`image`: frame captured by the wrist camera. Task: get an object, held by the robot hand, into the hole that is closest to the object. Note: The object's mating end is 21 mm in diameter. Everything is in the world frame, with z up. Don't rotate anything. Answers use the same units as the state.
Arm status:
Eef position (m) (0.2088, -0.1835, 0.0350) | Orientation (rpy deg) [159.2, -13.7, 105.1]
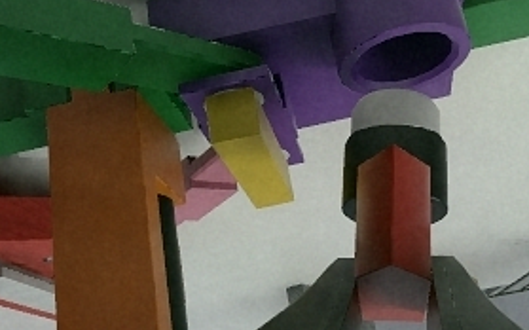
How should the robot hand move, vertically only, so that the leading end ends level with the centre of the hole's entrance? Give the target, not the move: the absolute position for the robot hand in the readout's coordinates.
(0.2088, -0.1835, 0.0223)
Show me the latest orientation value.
[159.2, -13.7, 105.1]
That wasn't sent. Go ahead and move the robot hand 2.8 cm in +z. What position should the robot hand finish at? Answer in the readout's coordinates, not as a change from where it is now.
(0.2088, -0.1835, 0.0630)
